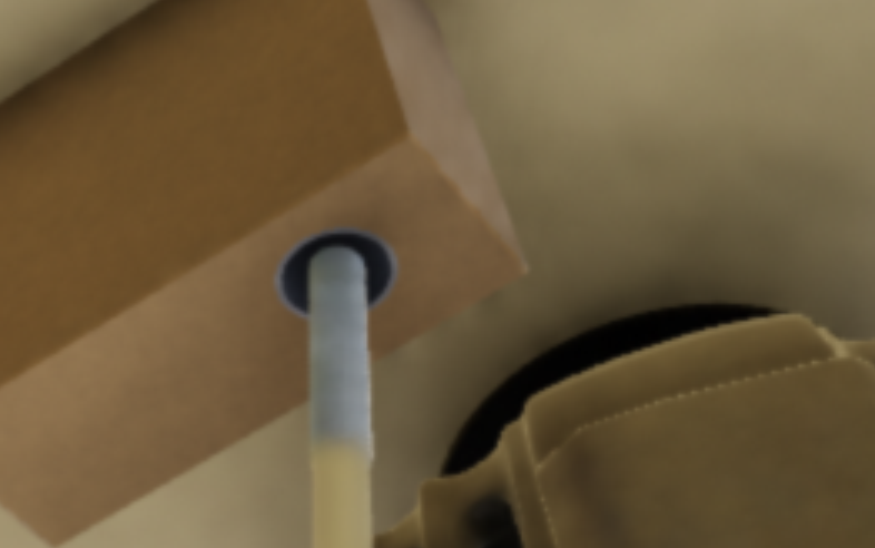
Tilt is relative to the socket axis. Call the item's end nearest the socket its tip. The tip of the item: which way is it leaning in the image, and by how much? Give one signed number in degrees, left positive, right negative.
-8°
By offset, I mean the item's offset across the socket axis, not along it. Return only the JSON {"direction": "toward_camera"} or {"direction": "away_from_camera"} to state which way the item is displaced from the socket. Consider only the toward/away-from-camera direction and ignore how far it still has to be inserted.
{"direction": "toward_camera"}
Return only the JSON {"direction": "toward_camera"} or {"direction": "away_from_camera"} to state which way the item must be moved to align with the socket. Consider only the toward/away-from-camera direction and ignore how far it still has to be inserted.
{"direction": "away_from_camera"}
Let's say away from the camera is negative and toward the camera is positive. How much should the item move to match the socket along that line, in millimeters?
-2.1 mm
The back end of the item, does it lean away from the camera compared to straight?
No
